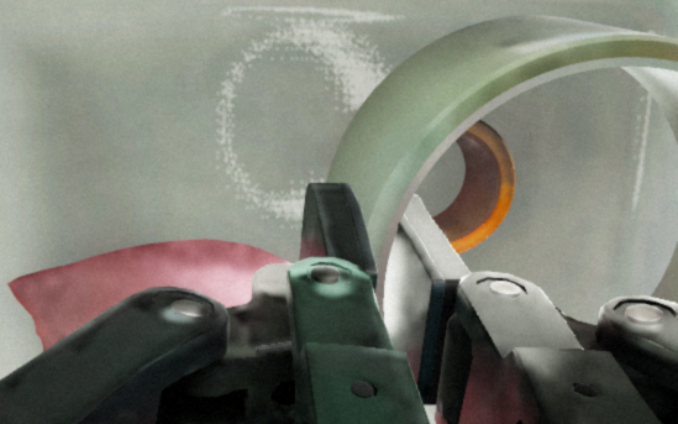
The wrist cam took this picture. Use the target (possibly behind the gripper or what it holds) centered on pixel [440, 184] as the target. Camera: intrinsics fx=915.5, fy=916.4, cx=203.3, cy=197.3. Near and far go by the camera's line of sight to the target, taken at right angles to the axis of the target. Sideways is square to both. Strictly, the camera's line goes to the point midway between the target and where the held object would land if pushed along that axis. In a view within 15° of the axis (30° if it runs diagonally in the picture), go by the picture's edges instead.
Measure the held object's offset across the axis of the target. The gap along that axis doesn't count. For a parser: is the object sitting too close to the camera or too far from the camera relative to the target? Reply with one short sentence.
It is too close to the camera.
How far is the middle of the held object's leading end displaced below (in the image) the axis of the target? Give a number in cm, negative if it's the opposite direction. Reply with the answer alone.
-0.05
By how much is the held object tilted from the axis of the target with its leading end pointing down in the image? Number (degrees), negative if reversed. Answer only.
-7
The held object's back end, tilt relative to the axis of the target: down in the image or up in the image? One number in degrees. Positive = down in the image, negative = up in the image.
7
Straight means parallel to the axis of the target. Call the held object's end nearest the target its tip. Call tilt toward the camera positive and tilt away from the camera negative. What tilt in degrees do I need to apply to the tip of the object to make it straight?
+4°
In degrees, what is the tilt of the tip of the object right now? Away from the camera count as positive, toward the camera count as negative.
+4°
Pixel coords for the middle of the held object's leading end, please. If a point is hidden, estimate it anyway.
(513, 216)
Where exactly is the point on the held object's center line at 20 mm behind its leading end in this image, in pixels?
(546, 245)
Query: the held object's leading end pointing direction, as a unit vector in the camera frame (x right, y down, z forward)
[-0.01, -0.26, 0.96]
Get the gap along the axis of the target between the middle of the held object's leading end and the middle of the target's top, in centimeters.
7.01
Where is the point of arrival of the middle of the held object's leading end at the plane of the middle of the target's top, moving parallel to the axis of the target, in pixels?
(405, 166)
